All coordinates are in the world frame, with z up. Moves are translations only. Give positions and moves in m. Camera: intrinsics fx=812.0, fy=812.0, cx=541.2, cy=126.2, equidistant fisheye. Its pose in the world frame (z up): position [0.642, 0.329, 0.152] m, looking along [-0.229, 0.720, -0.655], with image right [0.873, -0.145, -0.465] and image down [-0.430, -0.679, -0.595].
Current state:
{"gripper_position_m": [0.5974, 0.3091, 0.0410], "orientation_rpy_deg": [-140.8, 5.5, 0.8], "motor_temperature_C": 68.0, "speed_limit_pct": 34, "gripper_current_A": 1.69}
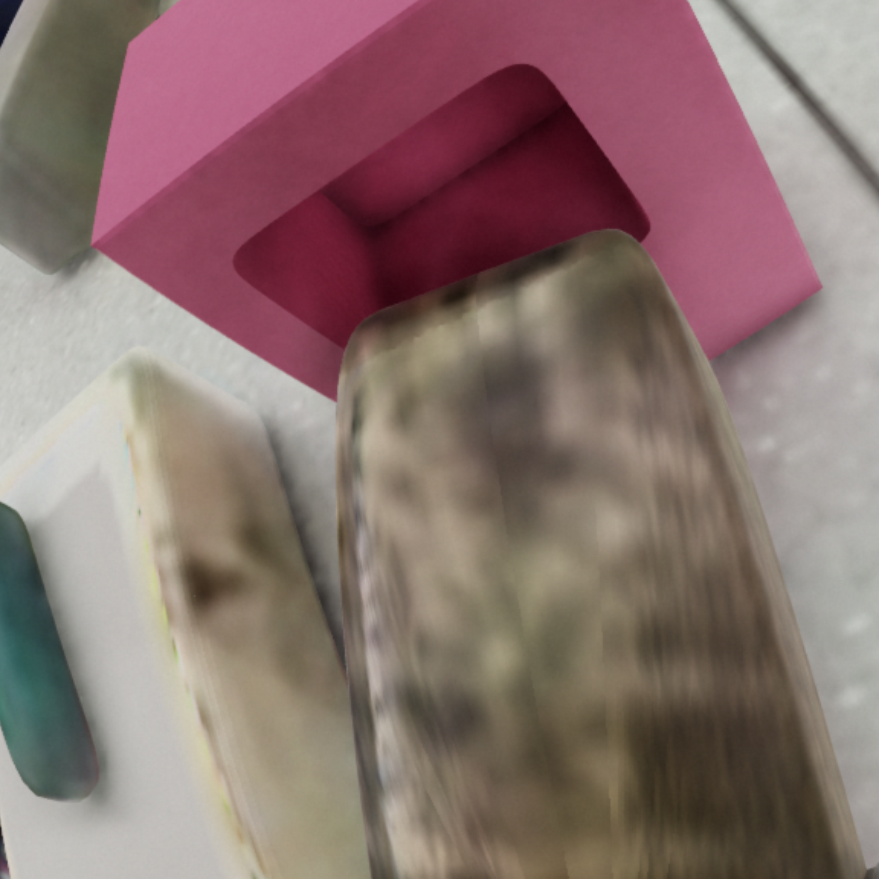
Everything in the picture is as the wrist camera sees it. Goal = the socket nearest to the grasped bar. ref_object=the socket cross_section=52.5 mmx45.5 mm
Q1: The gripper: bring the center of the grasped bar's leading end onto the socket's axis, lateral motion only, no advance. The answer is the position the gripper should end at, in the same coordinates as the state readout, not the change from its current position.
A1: [0.5964, 0.3089, 0.0595]
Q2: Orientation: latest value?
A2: [-140.8, 5.5, 0.8]
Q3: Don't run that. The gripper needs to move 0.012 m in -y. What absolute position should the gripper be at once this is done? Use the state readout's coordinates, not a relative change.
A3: [0.5974, 0.2971, 0.0410]
